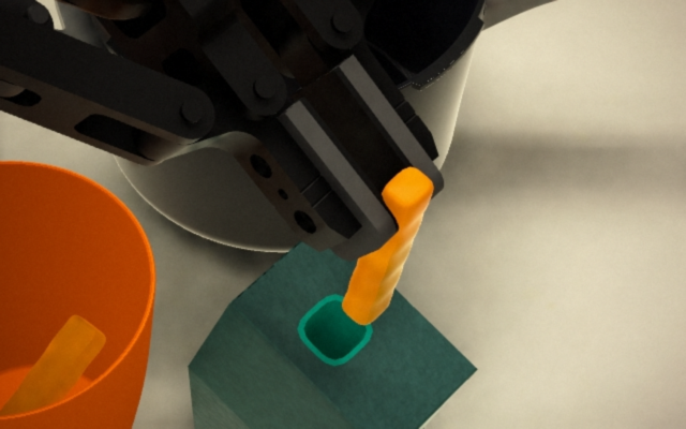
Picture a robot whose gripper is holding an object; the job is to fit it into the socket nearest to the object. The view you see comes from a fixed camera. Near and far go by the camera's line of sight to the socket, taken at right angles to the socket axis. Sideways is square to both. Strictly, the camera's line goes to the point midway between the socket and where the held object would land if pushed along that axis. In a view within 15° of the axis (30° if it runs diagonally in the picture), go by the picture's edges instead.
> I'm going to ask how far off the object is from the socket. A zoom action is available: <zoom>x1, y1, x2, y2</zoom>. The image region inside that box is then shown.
<zoom>240, 180, 480, 420</zoom>
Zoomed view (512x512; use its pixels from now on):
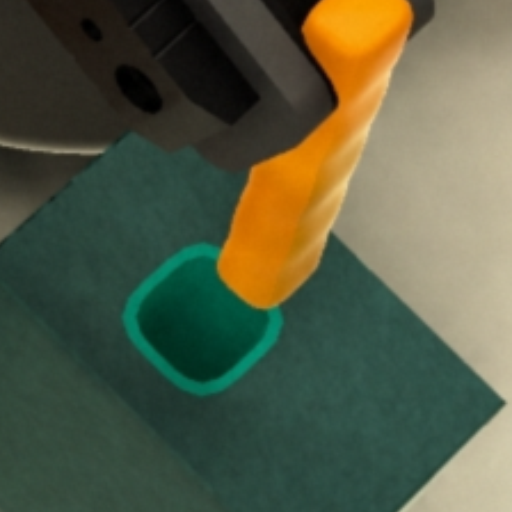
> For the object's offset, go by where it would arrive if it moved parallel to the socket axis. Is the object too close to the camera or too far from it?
Too close
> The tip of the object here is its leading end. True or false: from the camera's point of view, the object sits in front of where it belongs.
True
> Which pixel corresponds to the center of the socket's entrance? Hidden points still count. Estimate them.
[203, 318]
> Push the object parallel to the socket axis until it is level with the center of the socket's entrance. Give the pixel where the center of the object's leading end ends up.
[208, 342]
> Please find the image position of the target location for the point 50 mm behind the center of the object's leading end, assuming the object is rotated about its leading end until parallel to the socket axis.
[424, 64]
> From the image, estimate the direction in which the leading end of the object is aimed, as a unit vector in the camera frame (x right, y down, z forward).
[-0.18, 0.53, 0.83]
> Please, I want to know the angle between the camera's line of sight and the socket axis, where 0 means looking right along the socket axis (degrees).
32 deg
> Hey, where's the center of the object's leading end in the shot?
[265, 269]
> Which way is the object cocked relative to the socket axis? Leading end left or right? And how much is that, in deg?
Right, 9 deg
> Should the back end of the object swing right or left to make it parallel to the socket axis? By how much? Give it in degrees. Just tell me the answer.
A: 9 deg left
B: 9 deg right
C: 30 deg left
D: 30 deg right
B
